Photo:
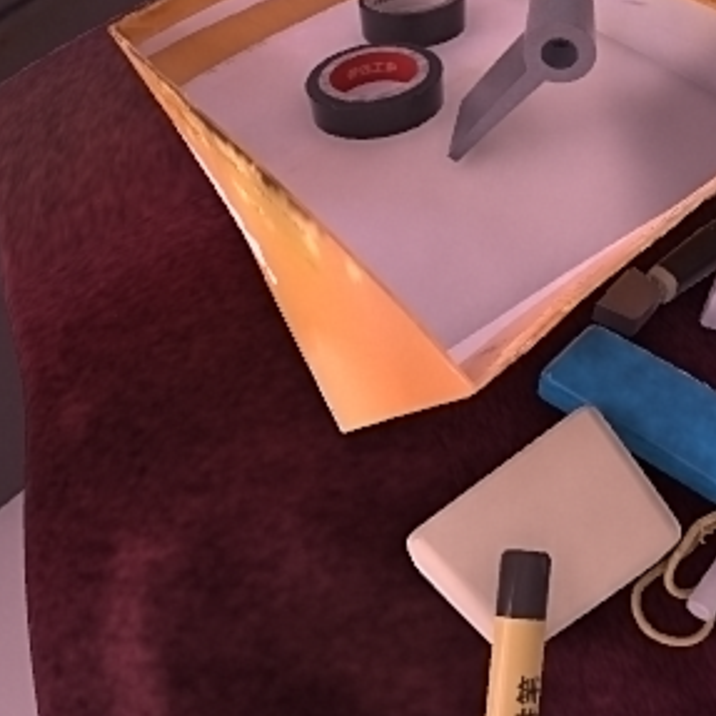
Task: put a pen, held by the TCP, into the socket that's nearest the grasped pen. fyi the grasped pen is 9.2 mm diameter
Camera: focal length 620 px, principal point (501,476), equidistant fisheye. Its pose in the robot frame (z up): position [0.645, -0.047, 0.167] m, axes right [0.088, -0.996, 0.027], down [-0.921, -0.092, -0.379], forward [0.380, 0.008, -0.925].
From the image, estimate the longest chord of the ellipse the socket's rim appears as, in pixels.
38
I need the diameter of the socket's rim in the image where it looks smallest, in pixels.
31
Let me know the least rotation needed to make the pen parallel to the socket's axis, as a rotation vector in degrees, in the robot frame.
[0, 13, 0]
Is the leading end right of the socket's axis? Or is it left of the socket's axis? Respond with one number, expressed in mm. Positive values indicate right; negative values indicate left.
-0.1
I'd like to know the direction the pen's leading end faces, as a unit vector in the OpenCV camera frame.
[0.09, -0.98, 0.17]
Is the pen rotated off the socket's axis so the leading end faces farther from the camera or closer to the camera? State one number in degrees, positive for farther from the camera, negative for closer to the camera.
-13
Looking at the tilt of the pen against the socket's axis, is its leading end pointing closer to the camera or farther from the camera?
closer
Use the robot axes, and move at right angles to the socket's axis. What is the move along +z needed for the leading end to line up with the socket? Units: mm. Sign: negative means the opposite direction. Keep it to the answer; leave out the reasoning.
-0.4
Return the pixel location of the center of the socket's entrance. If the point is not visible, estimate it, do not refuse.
(559,53)
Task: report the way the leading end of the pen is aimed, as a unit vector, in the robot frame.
[0.98, 0.00, 0.22]
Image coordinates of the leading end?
(526,551)
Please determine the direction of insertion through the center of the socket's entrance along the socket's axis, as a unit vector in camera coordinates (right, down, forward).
[0.09, -0.92, 0.38]
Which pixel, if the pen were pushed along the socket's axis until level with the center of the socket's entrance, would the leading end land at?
(559,53)
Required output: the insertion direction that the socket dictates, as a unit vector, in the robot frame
[1.00, 0.00, 0.00]
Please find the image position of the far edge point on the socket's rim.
(558,69)
